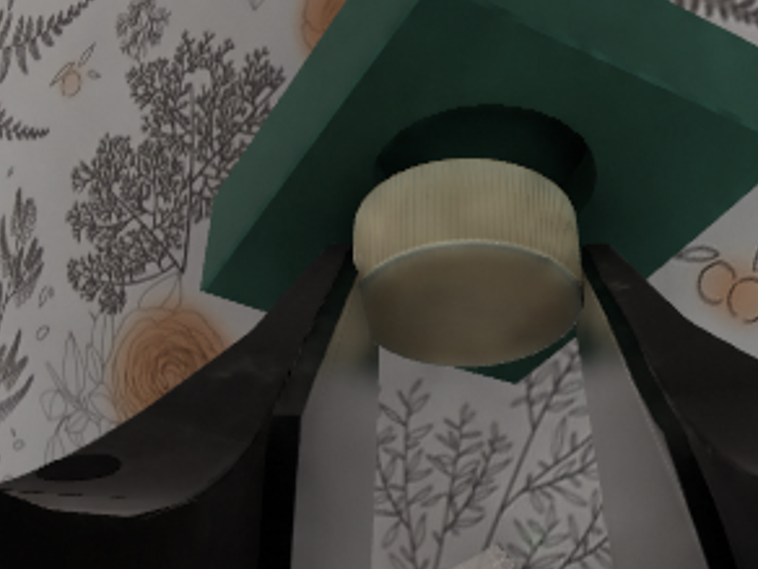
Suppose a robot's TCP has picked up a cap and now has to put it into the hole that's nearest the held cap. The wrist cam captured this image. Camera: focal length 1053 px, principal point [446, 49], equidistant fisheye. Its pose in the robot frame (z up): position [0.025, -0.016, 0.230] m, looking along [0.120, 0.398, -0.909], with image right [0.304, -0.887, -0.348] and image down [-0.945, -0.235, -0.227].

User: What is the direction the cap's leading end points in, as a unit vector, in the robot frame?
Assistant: [0.72, 0.46, -0.51]

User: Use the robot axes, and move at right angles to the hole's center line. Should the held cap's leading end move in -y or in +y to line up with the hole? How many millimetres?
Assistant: 2.7 mm -y

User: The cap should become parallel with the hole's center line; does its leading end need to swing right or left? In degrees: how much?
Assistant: 1° left

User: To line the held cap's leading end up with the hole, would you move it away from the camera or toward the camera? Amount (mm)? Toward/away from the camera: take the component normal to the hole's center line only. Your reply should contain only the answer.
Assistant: 4.2 mm toward

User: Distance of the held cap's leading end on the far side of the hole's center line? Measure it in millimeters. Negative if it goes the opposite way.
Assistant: +4.2
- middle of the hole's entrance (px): [483, 184]
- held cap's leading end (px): [465, 230]
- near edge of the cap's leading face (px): [460, 157]
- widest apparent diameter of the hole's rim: 226 px
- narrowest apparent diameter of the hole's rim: 146 px
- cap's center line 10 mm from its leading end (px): [467, 290]
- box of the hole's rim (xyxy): [370, 104, 596, 251]
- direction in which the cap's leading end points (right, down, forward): [-0.01, -0.68, 0.73]
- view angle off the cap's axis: 53°
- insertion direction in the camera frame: [-0.03, -0.67, 0.74]
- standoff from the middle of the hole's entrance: 4.6 mm
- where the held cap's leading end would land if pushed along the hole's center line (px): [464, 204]
